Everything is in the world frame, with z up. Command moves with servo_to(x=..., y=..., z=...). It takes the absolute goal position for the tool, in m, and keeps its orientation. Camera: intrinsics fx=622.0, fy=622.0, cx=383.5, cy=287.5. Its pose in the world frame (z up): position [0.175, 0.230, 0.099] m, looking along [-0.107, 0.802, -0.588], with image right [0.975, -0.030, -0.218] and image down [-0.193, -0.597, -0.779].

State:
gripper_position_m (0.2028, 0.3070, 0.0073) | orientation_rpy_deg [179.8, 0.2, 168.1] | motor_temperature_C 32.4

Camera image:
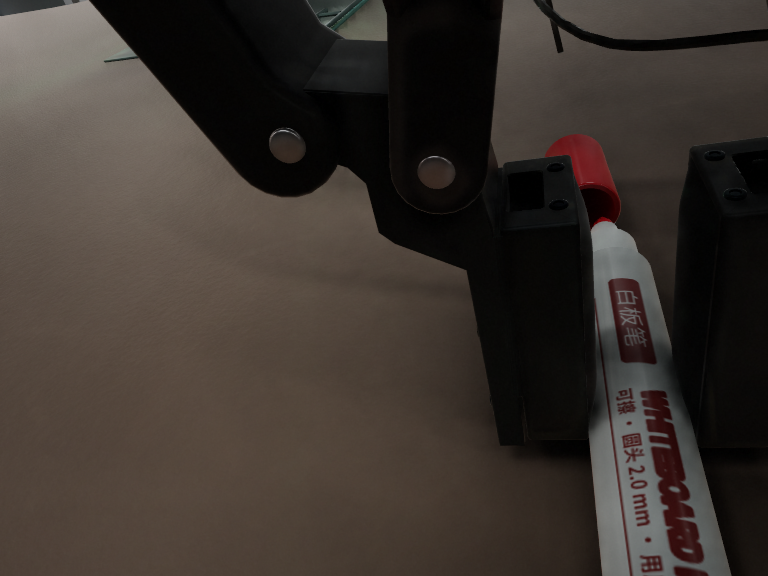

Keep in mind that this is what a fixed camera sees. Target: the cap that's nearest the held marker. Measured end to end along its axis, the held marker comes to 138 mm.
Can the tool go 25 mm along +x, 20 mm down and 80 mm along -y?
servo_to(x=0.2278, y=0.2270, z=-0.0127)
